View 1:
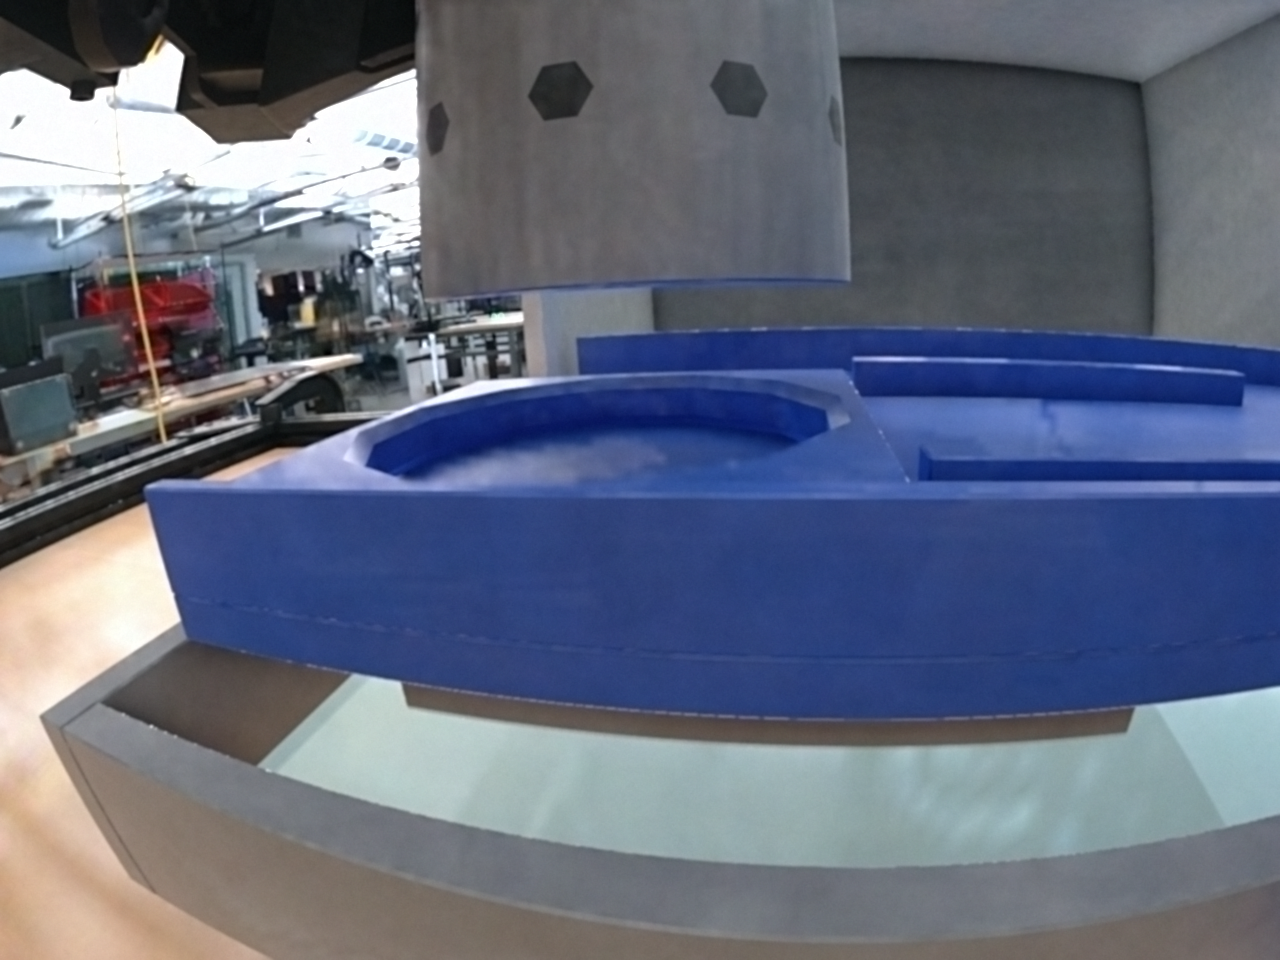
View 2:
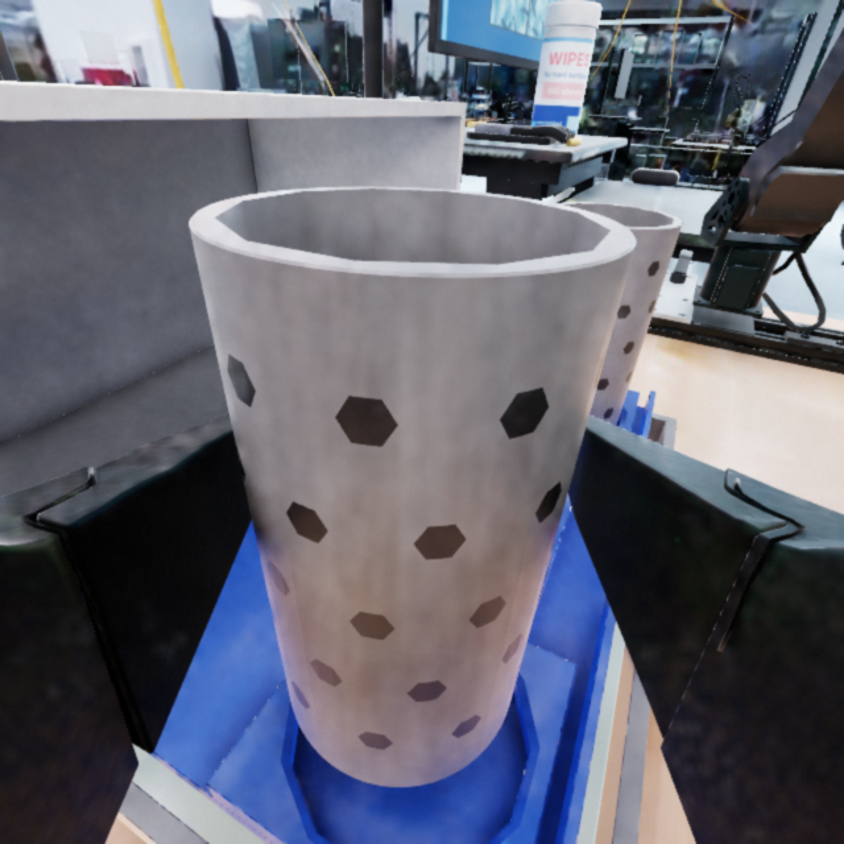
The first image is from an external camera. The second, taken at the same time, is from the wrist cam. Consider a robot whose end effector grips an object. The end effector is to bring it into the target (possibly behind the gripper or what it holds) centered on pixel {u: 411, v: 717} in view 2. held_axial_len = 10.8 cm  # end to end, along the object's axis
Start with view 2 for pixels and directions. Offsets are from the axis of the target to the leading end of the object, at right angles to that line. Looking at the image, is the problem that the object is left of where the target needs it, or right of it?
It's left of it.
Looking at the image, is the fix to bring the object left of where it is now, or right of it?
The fix is to bring it right.
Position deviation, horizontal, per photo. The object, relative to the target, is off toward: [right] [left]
Left
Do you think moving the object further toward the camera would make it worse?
No
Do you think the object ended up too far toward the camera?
No
